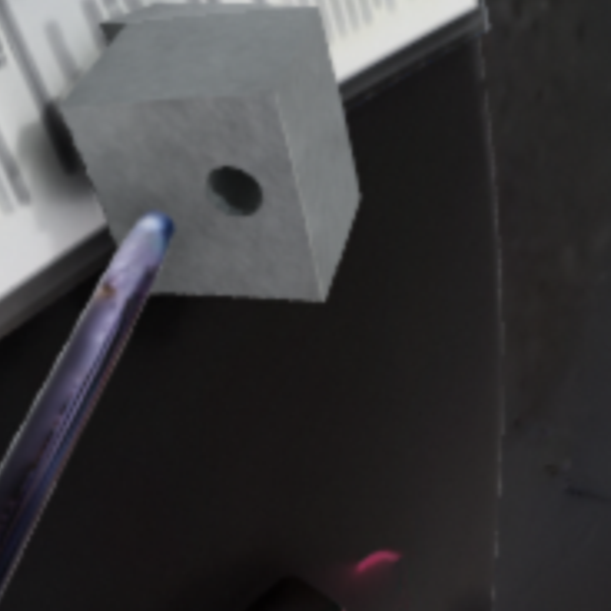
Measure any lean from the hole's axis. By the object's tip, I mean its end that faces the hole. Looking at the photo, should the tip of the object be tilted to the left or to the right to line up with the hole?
To the right.
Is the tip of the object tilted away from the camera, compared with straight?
Yes
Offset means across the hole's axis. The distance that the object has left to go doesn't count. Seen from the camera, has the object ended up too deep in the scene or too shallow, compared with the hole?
Too deep
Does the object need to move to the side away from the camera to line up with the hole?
No
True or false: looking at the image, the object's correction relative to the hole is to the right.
True
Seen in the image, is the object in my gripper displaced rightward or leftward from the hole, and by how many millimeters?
Leftward, 10.4 mm
